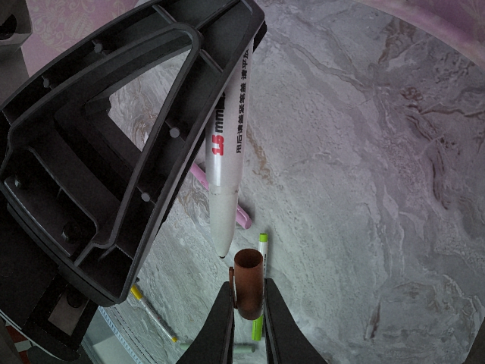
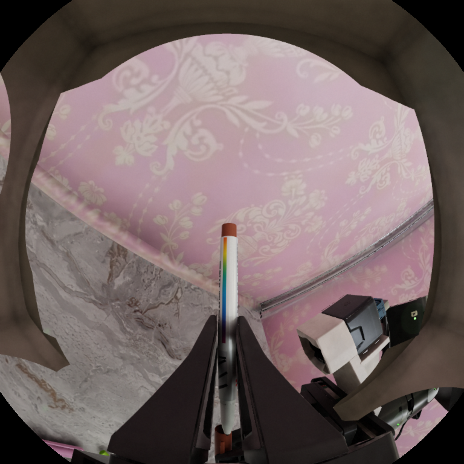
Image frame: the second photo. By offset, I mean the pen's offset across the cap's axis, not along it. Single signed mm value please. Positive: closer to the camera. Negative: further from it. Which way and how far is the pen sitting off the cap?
9.2
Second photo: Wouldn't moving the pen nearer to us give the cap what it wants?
No
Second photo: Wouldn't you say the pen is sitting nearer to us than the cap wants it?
Yes
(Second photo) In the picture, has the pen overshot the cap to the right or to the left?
It has overshot to the right.
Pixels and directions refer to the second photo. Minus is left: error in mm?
2.7 mm
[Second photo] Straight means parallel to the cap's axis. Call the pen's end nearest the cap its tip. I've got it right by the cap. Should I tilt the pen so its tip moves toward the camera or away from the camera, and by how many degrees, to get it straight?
Tip away from the camera, 5.8°
